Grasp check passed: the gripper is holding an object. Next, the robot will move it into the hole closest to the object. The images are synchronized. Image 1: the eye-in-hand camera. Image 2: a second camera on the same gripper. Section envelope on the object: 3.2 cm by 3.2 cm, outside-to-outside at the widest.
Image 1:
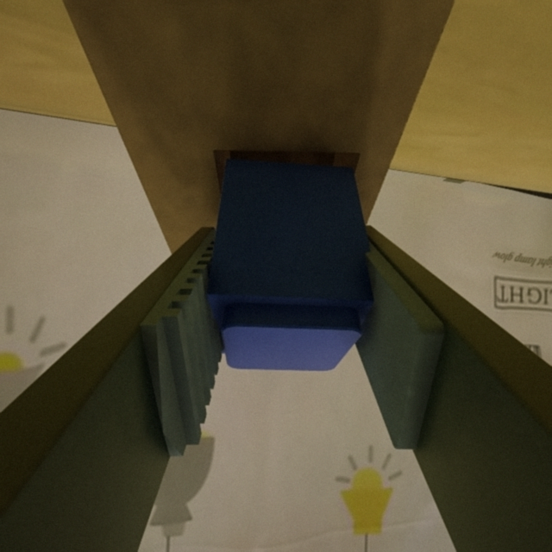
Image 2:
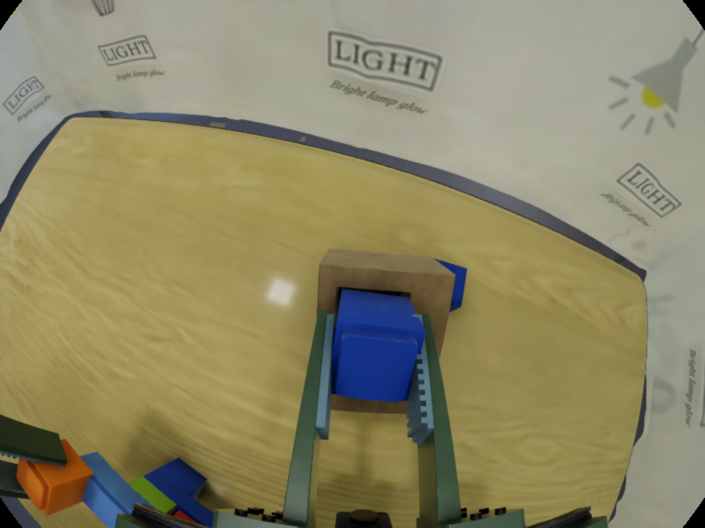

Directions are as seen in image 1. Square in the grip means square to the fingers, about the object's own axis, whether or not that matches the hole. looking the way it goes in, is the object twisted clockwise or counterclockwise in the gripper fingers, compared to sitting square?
clockwise
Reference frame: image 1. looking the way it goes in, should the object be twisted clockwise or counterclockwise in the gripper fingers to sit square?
counterclockwise
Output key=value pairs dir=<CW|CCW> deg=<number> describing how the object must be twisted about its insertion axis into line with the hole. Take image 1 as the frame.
dir=CCW deg=3
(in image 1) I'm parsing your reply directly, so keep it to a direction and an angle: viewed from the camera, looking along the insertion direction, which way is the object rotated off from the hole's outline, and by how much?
clockwise 3°
